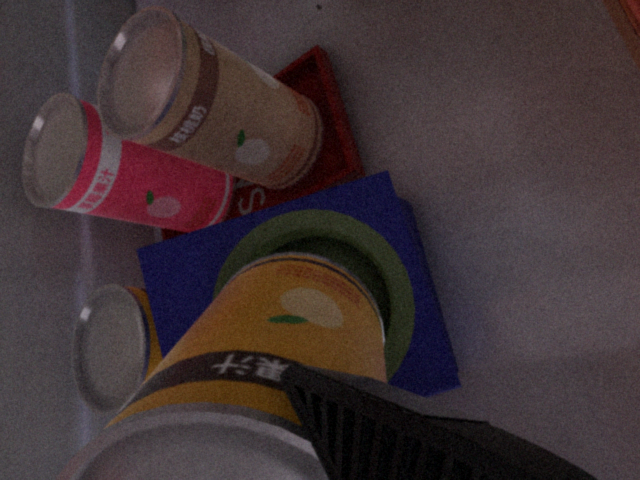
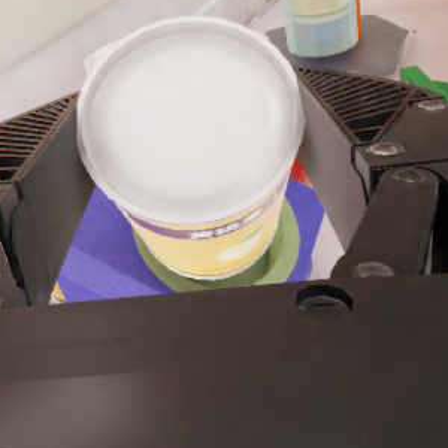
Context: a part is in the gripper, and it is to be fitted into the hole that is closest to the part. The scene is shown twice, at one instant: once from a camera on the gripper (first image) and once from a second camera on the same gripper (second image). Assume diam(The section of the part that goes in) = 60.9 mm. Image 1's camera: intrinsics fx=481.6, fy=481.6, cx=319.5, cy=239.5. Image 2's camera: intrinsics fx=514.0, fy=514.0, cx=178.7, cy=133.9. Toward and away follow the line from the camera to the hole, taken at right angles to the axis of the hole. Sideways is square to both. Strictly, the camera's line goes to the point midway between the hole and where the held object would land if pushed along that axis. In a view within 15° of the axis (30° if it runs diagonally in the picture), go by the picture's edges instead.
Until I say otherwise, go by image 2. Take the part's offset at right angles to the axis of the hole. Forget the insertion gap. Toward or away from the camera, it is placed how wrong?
Too much toward the camera

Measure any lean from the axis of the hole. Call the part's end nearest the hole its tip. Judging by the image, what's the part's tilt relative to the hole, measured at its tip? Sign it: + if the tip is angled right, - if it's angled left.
8.5°

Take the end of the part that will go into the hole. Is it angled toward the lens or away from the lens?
Away from the lens

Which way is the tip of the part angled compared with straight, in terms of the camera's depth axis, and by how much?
Away from the camera, 20.5°

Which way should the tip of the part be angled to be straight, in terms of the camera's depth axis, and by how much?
Toward the camera, 20.5°

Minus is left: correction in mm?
6.6 mm

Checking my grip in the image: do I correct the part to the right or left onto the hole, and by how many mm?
Right, 6.6 mm

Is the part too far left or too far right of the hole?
left
